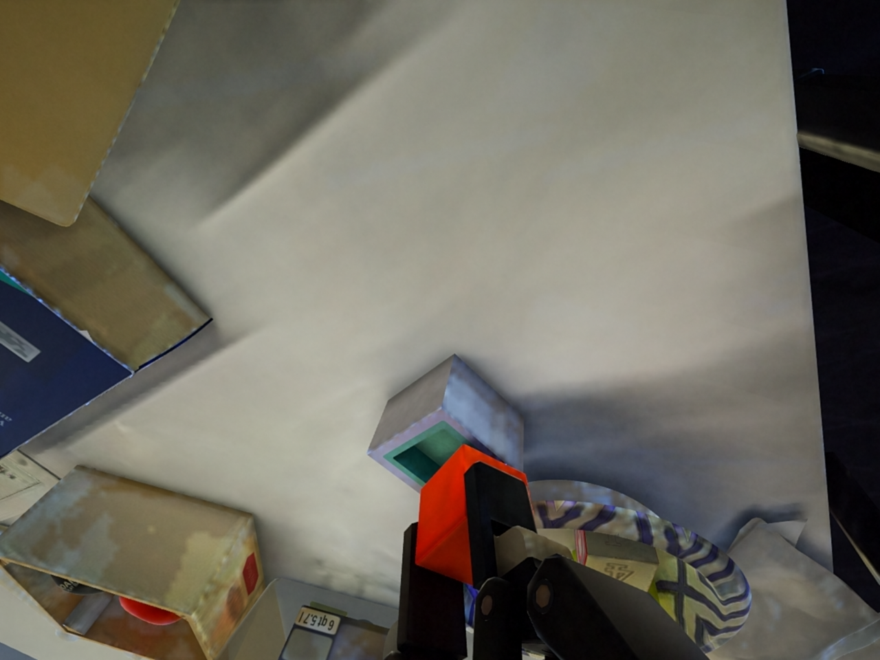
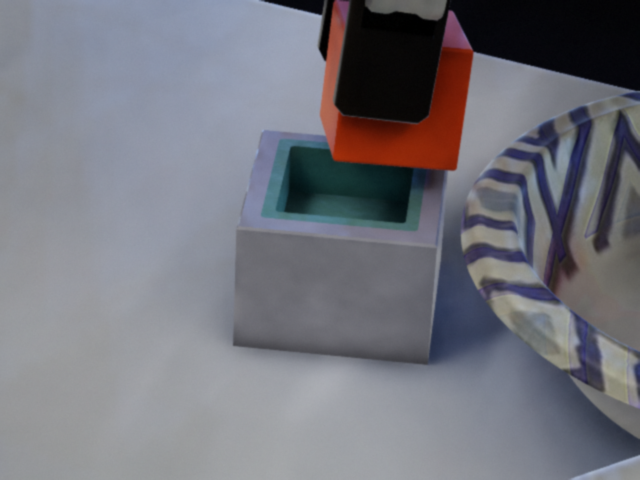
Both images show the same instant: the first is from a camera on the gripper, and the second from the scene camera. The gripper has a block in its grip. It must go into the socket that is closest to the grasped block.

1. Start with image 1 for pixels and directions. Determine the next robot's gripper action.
Swing the block's back end 9 deg left and 5 deg to the far side, pivoting on its leading end. Roll it 12 deg clockwise, as seen from its back end. Shift the block 12.3 mm left and 1.9 mm to the far side. Then push it straight in.
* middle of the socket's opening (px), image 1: [443, 464]
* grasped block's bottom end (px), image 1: [472, 481]
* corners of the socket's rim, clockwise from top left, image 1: [392, 457], [443, 427], [496, 472], [443, 496]
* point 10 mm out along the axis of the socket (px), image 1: [438, 486]
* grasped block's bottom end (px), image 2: [386, 144]
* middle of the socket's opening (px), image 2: [346, 183]
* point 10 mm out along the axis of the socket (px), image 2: [348, 146]
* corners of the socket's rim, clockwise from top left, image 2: [290, 145], [415, 157], [405, 223], [275, 211]
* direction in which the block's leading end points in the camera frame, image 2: [-0.13, 0.92, 0.38]
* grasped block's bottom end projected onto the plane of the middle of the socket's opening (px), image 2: [384, 166]
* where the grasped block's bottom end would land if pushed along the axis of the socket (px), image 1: [474, 467]

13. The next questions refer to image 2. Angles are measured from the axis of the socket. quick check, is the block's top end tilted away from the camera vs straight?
yes
